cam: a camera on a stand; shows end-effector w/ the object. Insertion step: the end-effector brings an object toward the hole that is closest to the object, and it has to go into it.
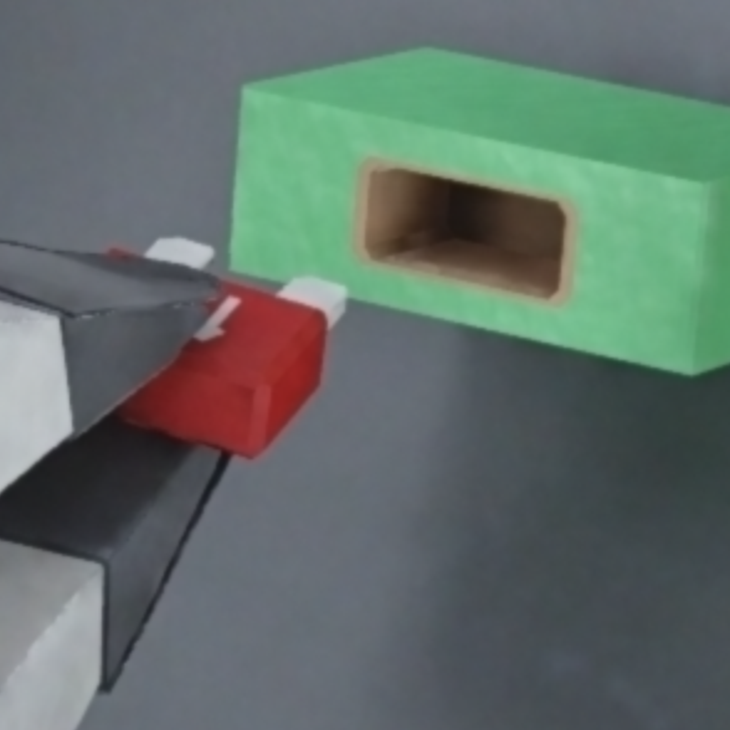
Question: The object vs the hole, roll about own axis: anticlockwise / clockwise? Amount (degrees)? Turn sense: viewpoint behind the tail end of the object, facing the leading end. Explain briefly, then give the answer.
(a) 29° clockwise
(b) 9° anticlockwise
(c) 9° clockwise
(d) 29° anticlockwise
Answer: Across its leading end, its midline runs from [173, 237] to [351, 290]
Matched to the hole, that would run from [172, 251] to [351, 276]
So it's rolled about 9° clockwise
Final answer: c

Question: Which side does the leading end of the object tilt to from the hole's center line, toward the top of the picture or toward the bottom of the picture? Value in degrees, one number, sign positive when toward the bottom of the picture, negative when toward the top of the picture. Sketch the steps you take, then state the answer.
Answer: Leading end at [261, 263]
20 mm back along its center line: [165, 368]
If it were straight, that would be at [119, 300]
The difference has a component of 77.8 px toward the bottom of the picture
At about 12.53 px/mm, that's 77.8 / 12.53 = 6.2 mm
Its tail end leans asin(6.2 / 20) = 18° that way, so its leading end points toward the top of the picture
Final answer: -18

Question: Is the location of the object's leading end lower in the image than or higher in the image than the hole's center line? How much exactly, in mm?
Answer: Higher, 1.7 mm

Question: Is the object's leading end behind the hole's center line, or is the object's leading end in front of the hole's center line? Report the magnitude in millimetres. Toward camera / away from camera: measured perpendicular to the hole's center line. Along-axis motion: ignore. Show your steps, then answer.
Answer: Leading end at [261, 263], hole at [463, 231]
Gap along the axis ≈ 40.6 mm
Pushed straight in, it lands at [516, 198]
Its miss has a component of 59.3 px toward the viewer
Scale that way ≈ 9.26 px/mm
Offset = 59.3 / 9.26 = 6.4 mm
Final answer: In front, 6.4 mm

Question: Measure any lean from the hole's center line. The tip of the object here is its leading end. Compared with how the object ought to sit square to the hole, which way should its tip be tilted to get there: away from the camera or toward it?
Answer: Toward it

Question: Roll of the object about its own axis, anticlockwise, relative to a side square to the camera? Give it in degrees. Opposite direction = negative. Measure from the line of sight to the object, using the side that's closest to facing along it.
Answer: 30
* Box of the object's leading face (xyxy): [172, 230, 352, 297]
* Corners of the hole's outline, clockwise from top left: [370, 162], [567, 203], [558, 302], [362, 258]
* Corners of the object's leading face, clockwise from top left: [174, 230], [352, 282], [350, 297], [172, 245]
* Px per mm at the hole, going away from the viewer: 9.2
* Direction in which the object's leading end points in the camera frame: [0.31, -0.41, 0.86]
